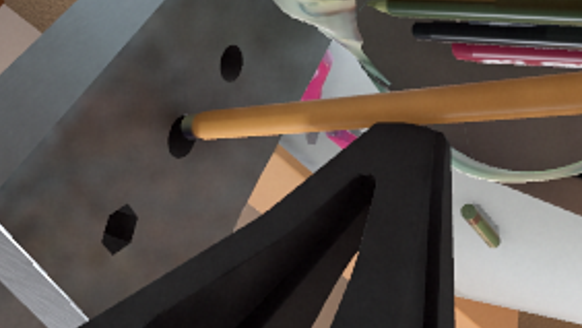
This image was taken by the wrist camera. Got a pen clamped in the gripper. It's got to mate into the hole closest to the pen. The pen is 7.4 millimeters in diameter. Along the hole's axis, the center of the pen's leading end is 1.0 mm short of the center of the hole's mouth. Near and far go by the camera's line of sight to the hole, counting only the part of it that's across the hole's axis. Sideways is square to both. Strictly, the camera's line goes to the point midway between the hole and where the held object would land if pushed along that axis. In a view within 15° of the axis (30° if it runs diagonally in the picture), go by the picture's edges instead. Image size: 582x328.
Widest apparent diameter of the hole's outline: 45 px
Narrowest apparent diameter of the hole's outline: 27 px
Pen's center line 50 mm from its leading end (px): (325, 114)
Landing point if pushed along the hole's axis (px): (184, 126)
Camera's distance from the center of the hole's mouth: 18.6 cm
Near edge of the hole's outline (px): (168, 133)
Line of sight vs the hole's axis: 48.6°
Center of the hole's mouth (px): (182, 136)
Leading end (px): (187, 126)

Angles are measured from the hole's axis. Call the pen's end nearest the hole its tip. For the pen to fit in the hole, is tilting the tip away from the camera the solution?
No
